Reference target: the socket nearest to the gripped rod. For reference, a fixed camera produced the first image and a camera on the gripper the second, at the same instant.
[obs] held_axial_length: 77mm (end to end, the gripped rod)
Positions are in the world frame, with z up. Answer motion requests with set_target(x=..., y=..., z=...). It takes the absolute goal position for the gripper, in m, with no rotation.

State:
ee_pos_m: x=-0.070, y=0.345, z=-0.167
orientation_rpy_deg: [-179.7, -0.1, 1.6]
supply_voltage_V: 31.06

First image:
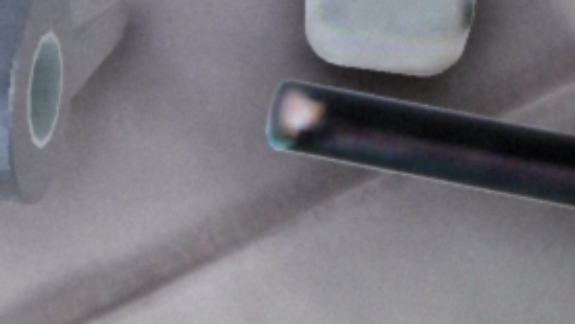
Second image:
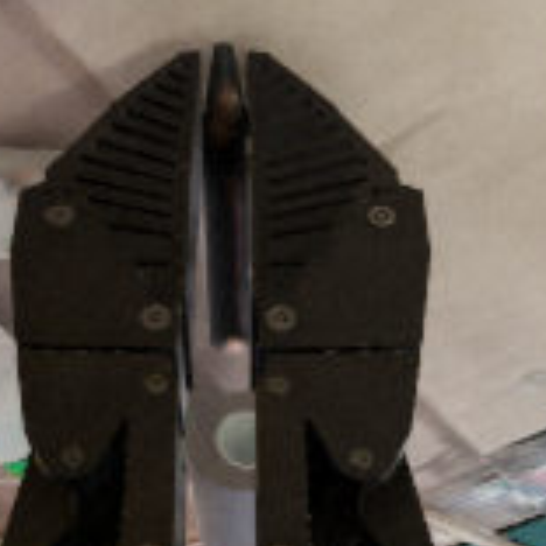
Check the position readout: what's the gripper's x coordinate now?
-0.070
